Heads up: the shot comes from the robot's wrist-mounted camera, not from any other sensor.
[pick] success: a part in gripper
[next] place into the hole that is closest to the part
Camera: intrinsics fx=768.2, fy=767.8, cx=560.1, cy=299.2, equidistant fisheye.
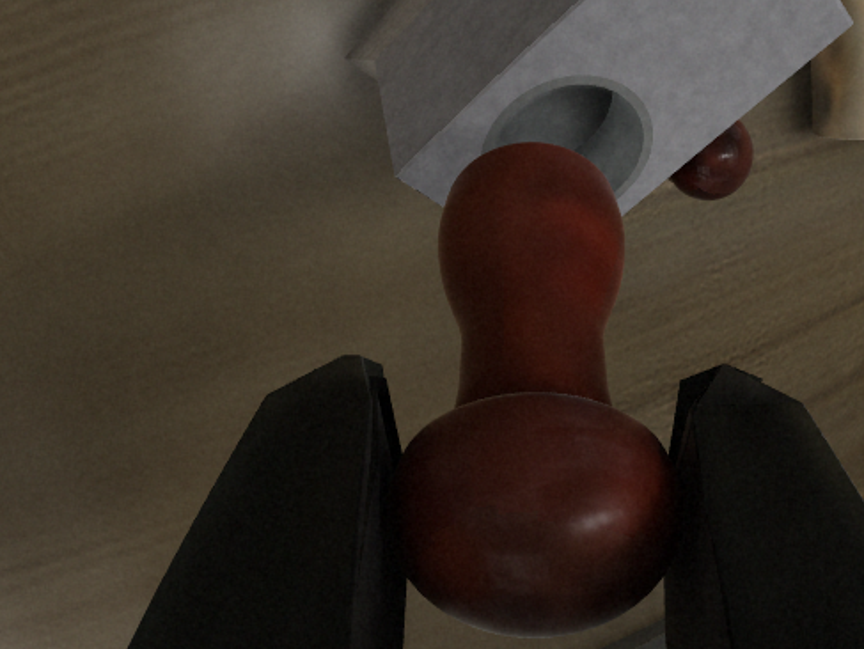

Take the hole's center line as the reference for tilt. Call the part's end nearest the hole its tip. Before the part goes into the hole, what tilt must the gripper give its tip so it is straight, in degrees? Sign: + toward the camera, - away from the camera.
+7.3°
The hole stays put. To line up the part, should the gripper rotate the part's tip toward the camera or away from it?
Rotate the tip 7.3° toward the camera.
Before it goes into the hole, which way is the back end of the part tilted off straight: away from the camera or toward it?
The back end is tilted 7.3° toward the camera.
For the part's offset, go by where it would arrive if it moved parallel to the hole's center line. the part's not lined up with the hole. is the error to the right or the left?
to the left
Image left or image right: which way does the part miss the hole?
Image left
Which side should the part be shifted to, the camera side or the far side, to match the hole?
The far side, 8.7 mm.
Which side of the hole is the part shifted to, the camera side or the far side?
The camera side, 8.7 mm.
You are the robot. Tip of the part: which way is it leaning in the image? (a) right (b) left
a
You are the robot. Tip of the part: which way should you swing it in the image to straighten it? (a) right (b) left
b
